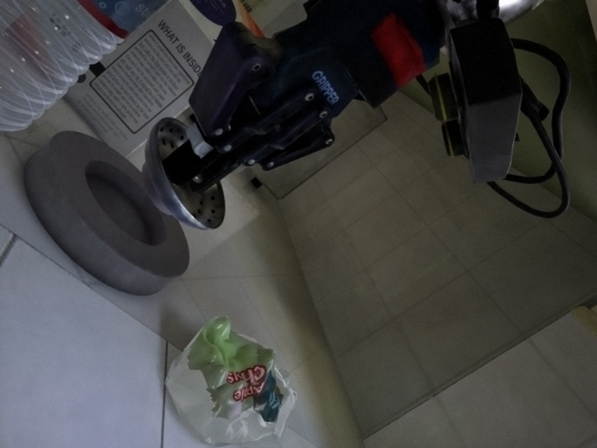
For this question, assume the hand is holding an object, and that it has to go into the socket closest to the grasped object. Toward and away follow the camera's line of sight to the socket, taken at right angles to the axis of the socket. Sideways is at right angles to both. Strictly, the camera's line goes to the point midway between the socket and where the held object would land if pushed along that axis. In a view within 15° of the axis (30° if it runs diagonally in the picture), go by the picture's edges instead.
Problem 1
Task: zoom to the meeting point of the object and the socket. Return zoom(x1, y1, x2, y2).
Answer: zoom(20, 140, 200, 320)
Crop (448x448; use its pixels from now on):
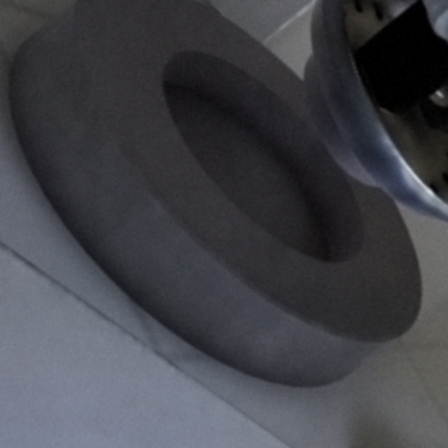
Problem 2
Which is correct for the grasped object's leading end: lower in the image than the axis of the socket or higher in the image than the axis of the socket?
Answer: lower
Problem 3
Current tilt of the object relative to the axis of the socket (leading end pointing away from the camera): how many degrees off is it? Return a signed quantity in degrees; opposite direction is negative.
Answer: +9.1
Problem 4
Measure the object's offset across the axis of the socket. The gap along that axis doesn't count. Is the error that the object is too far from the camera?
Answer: No
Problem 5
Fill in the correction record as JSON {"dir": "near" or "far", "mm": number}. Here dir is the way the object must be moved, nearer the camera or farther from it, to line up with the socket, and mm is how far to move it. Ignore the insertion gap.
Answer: {"dir": "far", "mm": 7.0}
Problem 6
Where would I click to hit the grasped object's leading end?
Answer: [351, 118]
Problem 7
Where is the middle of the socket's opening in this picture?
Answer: [270, 156]
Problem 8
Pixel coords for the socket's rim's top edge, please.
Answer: [177, 53]
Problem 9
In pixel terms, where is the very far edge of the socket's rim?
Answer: [309, 127]
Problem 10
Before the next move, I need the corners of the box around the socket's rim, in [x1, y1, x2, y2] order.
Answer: [163, 51, 364, 262]
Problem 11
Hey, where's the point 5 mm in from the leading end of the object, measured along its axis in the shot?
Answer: [366, 111]
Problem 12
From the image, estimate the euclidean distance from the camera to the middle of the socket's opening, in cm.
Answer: 33.8 cm
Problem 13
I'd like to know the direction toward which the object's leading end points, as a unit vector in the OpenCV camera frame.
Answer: [-0.91, 0.35, 0.24]
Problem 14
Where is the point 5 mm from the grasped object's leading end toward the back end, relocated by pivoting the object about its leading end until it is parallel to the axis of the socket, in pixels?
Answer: [365, 107]
